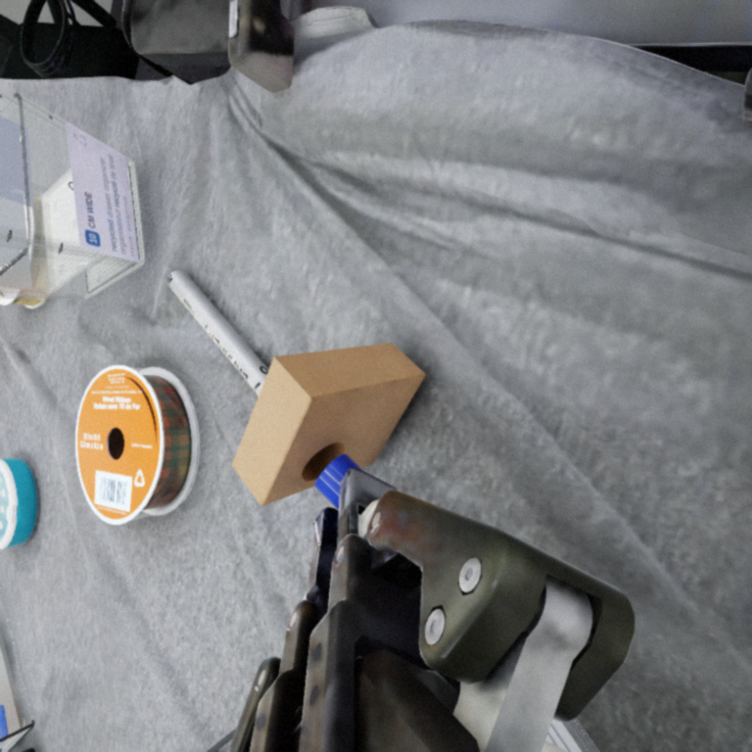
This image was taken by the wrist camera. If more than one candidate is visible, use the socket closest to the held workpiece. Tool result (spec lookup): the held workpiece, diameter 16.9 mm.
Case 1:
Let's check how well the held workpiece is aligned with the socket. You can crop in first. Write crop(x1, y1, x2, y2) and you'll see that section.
crop(270, 430, 370, 530)
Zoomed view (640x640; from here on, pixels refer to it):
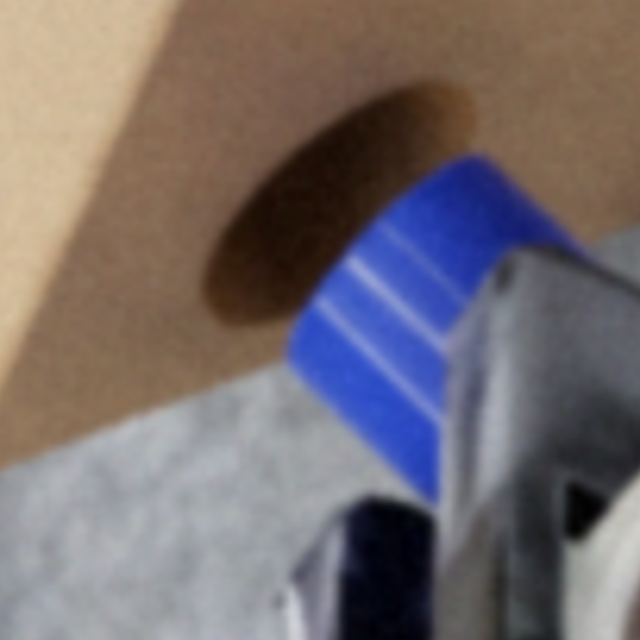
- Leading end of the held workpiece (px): (387, 259)
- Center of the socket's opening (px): (342, 205)
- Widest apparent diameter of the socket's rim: 343 px
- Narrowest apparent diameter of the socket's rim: 137 px
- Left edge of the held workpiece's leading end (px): (286, 367)
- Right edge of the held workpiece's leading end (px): (487, 155)
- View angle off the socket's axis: 66.0°
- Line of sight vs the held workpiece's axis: 75.6°
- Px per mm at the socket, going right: 16.4
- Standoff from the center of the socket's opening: 8 mm
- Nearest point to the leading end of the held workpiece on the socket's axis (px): (418, 295)
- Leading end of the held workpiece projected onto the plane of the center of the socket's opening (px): (310, 167)
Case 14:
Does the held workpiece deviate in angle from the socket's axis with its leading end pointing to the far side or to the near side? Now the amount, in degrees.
8.2° to the near side
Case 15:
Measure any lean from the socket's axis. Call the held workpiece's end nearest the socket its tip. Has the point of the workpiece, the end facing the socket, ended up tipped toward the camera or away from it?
Toward the camera
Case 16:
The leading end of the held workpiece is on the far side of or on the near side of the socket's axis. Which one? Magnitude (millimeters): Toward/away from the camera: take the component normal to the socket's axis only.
7 mm to the near side
